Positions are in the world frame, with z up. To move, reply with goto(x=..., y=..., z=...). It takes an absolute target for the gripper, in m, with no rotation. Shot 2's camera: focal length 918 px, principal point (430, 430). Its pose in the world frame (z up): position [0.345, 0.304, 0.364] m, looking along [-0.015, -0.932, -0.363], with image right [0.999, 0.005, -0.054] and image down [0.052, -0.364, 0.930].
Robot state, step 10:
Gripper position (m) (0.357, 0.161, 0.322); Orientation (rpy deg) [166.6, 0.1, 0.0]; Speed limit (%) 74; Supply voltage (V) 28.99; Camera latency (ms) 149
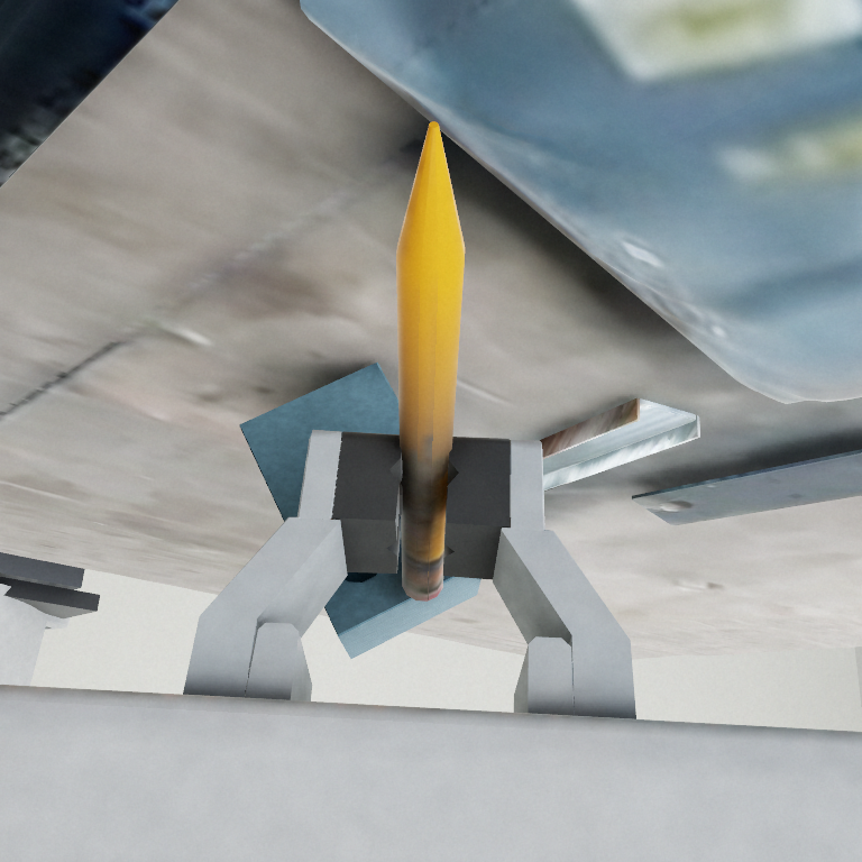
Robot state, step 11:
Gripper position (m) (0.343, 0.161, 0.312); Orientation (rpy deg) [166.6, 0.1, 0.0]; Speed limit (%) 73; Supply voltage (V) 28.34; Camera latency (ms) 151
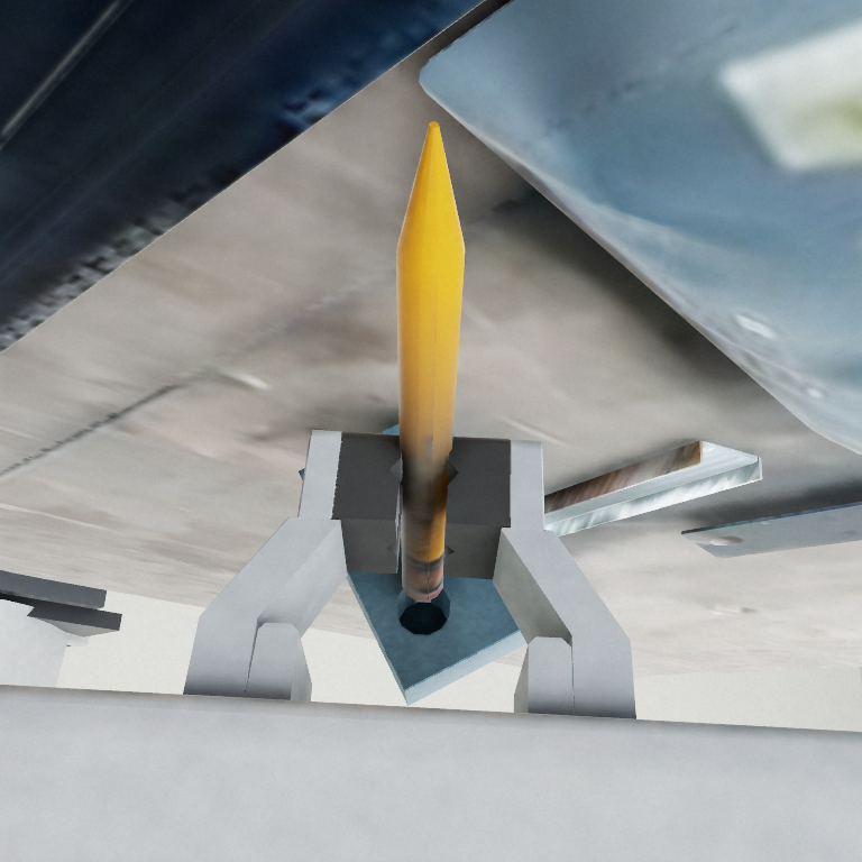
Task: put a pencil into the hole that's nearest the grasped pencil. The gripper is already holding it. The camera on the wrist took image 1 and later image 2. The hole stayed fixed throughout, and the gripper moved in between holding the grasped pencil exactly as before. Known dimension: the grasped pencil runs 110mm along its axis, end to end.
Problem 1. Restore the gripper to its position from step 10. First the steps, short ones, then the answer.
Now at (0.343, 0.161, 0.312)
Move by (0.014, 0.000, 0.010)
x: 0.343 + 0.014 = 0.357
y: 0.161 + 0.000 = 0.161
z: 0.312 + 0.010 = 0.322
Final answer: goto(x=0.357, y=0.161, z=0.322)
